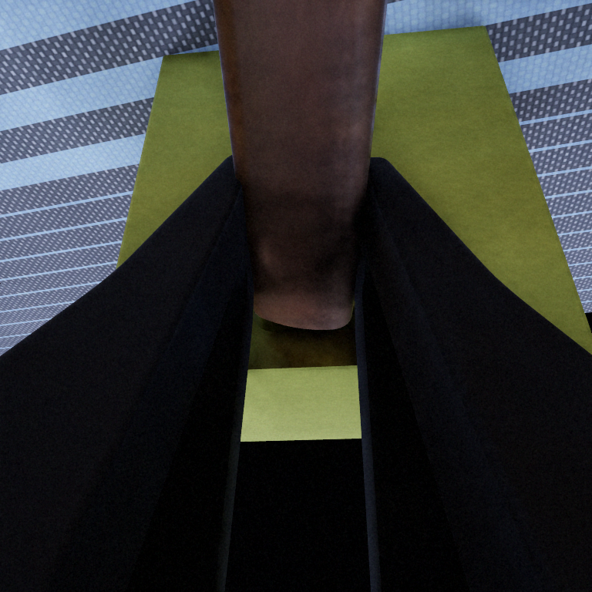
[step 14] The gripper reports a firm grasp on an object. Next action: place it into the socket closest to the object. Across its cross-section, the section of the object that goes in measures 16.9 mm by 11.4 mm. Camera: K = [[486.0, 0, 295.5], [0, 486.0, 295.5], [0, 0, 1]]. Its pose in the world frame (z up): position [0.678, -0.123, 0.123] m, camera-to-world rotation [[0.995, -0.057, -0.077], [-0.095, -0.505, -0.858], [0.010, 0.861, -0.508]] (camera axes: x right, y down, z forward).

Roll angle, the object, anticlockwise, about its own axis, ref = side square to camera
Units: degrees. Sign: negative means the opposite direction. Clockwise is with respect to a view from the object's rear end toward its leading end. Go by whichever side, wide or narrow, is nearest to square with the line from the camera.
-11

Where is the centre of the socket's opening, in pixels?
(316, 289)

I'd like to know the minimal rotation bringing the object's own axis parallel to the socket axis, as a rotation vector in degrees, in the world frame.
[6, 0, 5]

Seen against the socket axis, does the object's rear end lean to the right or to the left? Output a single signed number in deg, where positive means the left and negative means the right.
-5

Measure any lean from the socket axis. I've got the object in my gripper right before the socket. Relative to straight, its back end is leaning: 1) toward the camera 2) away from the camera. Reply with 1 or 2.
2

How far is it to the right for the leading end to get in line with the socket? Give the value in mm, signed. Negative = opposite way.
2.8

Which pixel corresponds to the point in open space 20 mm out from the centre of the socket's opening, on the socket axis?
(307, 218)

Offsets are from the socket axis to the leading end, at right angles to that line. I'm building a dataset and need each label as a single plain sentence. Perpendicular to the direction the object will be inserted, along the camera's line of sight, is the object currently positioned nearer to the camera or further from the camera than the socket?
It is positioned nearer to the camera.

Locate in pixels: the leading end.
(302, 306)

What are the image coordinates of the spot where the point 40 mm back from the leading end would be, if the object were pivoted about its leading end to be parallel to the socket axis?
(271, 120)

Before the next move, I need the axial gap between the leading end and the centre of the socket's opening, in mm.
0.8 mm

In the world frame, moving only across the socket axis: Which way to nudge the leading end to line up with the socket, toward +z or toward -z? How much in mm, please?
-z, 3.8 mm

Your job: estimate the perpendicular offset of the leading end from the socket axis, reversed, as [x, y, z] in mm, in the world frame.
[2.4, 0.0, -3.8]

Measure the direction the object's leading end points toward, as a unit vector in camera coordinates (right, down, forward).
[0.02, 0.59, 0.81]

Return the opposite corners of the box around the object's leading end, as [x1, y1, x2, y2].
[262, 279, 342, 334]

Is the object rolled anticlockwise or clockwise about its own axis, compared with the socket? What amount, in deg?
Clockwise, 11°

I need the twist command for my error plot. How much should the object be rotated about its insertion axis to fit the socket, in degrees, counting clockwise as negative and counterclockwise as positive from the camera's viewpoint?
11°

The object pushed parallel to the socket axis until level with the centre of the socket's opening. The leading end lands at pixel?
(303, 308)

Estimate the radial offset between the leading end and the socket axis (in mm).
4.5 mm
